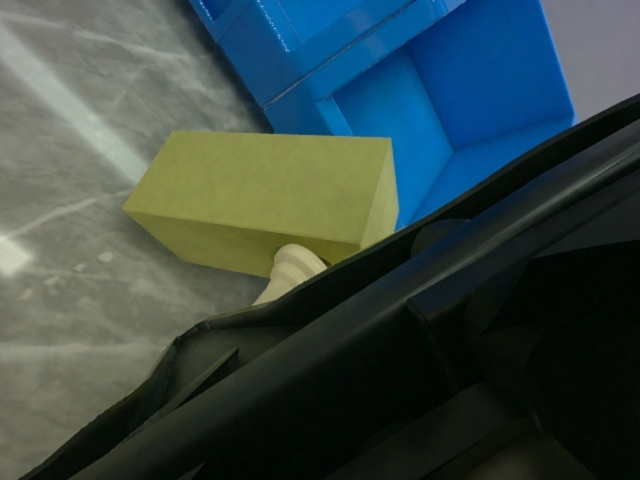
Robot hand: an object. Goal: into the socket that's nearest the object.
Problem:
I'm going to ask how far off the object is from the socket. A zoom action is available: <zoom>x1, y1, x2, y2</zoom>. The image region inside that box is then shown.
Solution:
<zoom>220, 170, 420, 370</zoom>
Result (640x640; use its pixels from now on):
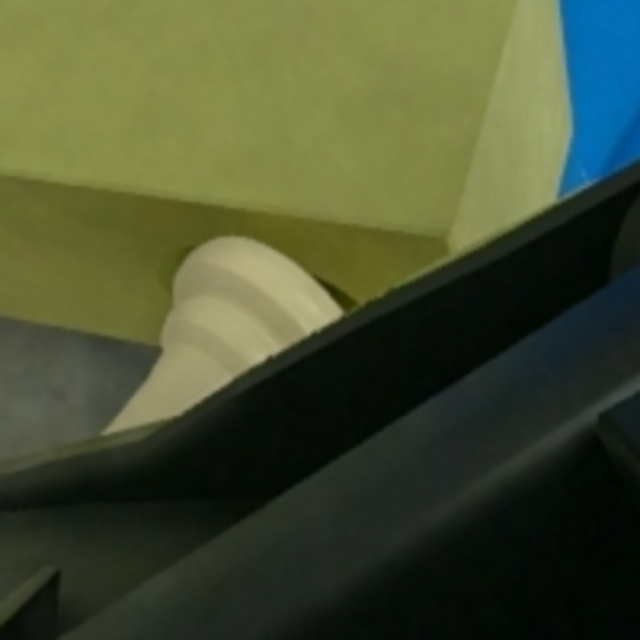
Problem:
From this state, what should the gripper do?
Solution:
Swing the object's tail end 25 degrees right and 9 degrees farther from the camera, pivoting on its leading end. Shift the object 2.7 mm left and 12.0 mm farther from the camera. Then push it straight in.
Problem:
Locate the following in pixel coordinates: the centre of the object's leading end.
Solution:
[285, 329]
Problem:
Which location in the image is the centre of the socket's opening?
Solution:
[266, 307]
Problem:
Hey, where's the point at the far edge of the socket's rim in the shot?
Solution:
[254, 344]
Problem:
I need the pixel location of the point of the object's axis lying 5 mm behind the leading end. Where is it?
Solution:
[253, 359]
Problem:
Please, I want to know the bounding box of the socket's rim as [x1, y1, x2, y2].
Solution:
[155, 246, 380, 360]
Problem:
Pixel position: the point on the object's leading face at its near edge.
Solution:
[314, 274]
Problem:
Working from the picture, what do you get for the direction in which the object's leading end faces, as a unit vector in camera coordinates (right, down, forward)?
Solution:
[0.64, -0.56, 0.52]
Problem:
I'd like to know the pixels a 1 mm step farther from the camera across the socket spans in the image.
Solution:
3.2
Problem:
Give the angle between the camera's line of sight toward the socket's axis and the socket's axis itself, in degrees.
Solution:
69
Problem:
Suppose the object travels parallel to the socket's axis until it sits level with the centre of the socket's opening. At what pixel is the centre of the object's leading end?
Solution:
[303, 276]
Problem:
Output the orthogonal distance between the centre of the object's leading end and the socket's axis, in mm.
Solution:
12.3
